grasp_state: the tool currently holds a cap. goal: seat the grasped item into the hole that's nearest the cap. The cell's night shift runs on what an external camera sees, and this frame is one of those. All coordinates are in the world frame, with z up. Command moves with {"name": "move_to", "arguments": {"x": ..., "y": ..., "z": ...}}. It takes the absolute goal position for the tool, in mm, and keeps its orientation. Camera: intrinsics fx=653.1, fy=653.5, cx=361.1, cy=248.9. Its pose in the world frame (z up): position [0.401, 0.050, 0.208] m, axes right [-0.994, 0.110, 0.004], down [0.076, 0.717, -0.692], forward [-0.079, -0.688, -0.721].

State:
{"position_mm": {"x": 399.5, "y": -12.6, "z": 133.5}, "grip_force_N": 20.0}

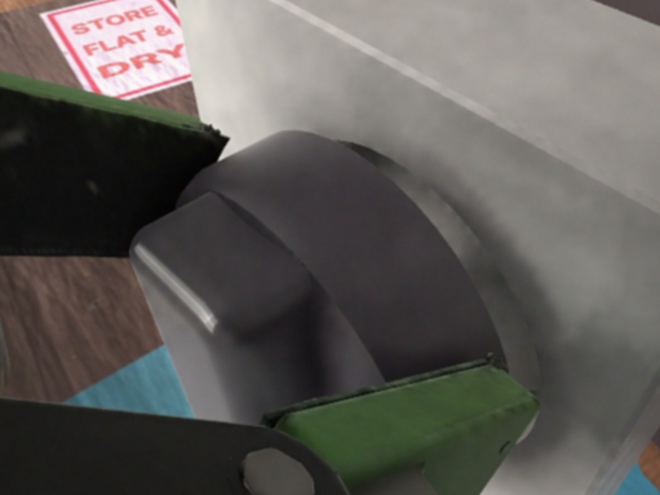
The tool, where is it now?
{"x": 399.5, "y": -12.6, "z": 133.5}
